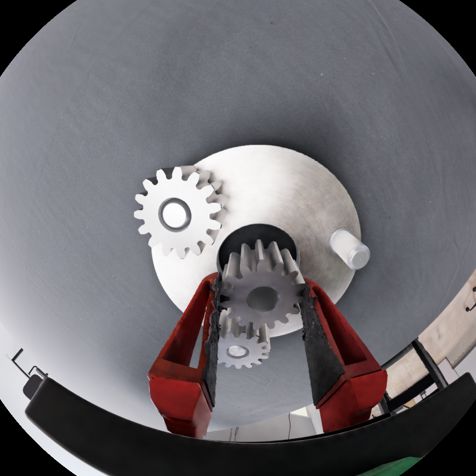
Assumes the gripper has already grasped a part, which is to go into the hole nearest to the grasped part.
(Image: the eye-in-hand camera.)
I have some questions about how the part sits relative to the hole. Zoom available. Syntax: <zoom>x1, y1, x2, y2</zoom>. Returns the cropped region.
<zoom>190, 180, 350, 340</zoom>
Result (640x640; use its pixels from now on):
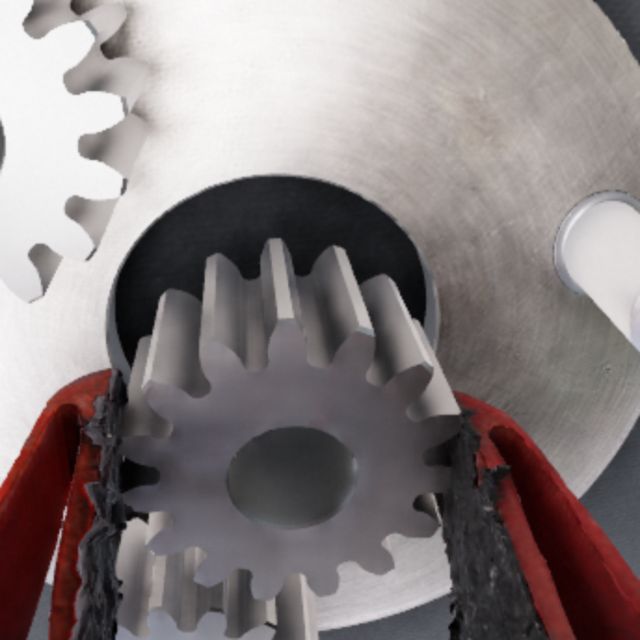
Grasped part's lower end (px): (281, 374)
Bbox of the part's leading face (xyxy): [137, 237, 423, 487]
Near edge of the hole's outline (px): (255, 176)
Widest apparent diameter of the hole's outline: 327 px
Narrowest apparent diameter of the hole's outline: 287 px
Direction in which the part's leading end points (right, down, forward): [0.05, -0.34, 0.94]
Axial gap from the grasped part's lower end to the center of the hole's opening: 6.6 mm
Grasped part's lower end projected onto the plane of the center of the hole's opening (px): (279, 352)
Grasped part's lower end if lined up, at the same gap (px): (276, 358)
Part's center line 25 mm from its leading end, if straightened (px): (292, 481)
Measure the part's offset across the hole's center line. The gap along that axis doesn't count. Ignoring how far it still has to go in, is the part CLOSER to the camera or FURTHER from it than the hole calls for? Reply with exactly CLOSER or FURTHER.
FURTHER
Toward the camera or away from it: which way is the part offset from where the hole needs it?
Away
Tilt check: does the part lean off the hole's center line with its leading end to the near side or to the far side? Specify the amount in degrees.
Far side, 1 degree
